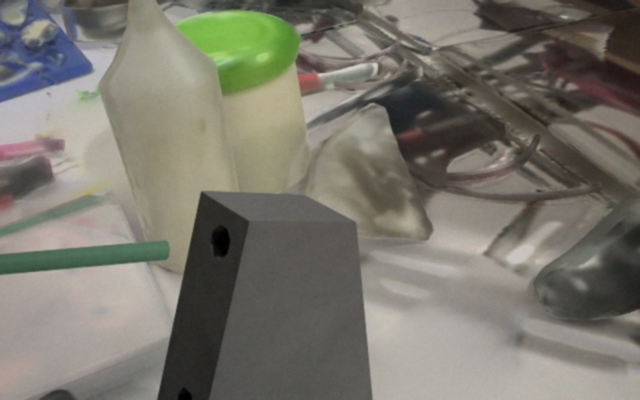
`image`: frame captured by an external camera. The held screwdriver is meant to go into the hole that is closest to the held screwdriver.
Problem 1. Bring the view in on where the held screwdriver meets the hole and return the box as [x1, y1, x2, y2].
[30, 180, 250, 400]
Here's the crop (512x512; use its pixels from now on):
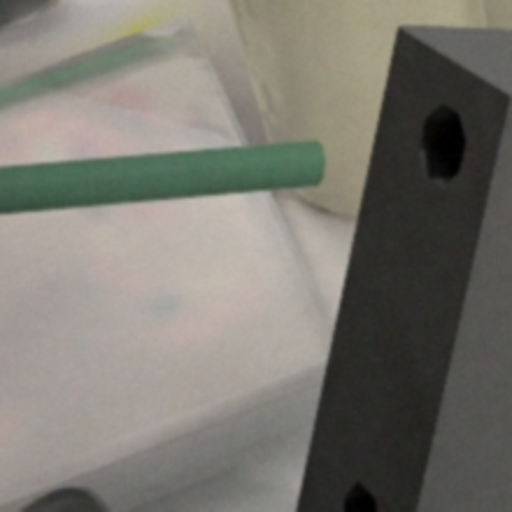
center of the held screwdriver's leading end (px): (319, 163)
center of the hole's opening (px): (442, 146)
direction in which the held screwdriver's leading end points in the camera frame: [0.83, -0.04, 0.56]
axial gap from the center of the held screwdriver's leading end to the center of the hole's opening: 16.9 mm
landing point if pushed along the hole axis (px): (441, 161)
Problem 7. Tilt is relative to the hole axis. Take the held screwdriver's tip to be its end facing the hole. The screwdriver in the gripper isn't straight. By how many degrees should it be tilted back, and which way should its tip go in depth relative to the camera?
8°, tip away from the camera
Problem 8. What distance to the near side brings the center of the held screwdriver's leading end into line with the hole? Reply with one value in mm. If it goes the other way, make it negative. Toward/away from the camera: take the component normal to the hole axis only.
0.2
